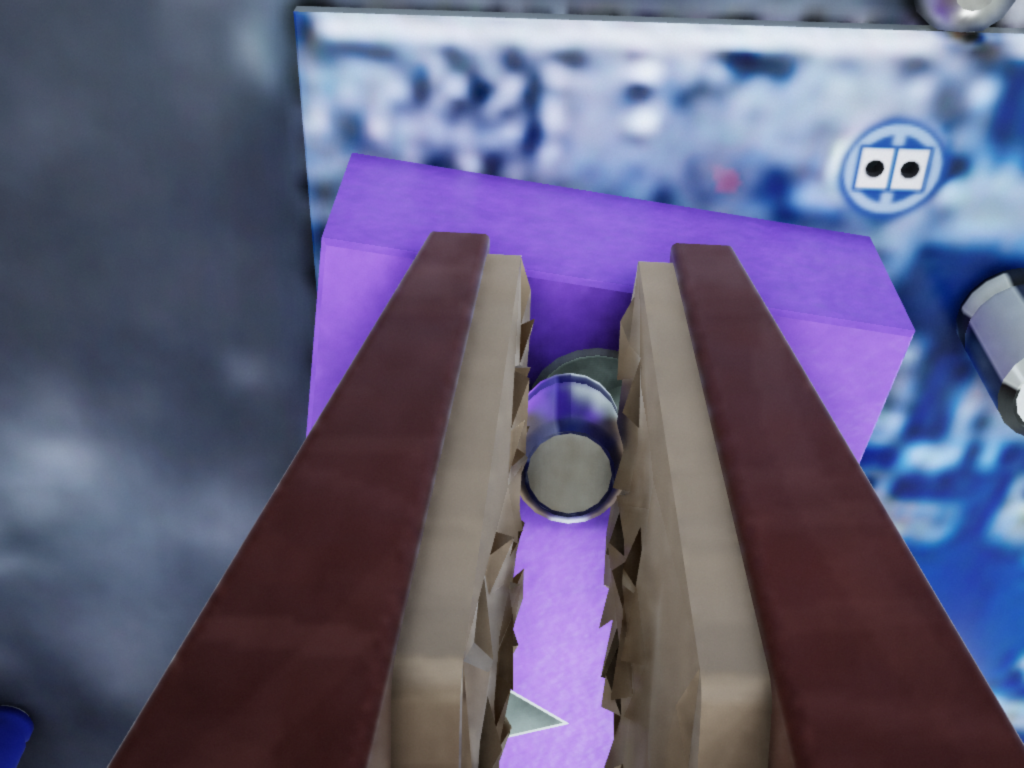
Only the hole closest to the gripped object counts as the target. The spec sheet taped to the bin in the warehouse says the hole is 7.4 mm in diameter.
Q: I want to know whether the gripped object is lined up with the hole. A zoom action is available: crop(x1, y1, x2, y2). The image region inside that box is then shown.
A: crop(410, 260, 760, 610)
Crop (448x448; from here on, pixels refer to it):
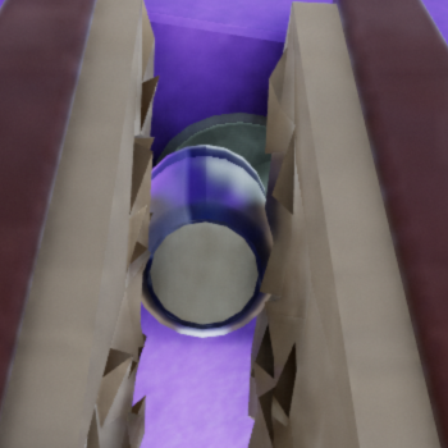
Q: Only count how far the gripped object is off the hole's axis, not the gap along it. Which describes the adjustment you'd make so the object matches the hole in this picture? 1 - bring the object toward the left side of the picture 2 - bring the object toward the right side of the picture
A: 2
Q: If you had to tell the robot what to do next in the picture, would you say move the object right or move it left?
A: I'd say move it right.
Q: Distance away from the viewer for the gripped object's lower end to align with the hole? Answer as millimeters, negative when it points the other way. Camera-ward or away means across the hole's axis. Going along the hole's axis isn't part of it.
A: -0.2
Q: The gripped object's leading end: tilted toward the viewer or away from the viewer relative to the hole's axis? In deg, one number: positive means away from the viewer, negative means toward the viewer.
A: 20
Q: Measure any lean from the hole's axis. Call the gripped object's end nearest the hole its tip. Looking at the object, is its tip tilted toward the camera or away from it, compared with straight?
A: away
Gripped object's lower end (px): [203, 202]
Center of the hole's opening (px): [237, 183]
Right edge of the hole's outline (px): [311, 181]
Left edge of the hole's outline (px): [163, 186]
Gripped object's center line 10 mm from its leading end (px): [204, 266]
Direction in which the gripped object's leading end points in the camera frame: [0.05, -0.25, 0.97]
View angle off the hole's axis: 35°
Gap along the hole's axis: 1.3 mm
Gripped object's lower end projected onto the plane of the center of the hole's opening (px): [203, 187]
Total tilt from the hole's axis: 20°
